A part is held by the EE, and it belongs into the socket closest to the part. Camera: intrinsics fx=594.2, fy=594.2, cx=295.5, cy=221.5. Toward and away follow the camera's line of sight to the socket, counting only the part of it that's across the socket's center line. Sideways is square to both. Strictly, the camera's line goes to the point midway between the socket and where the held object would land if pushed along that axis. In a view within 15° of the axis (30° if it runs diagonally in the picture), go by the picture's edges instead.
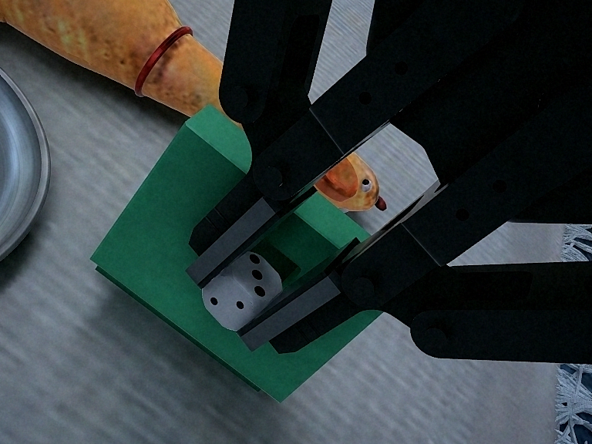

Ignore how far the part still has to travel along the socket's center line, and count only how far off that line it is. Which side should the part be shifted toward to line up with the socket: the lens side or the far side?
the far side
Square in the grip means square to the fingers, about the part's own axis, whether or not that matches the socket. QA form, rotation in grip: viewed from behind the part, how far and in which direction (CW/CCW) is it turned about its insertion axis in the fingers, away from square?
7° CCW
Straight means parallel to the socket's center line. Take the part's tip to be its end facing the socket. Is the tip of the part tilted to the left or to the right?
The tip is tilted to the right.
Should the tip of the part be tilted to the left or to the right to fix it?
The tip should be tilted to the left.
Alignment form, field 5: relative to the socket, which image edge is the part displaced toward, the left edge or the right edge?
Right edge
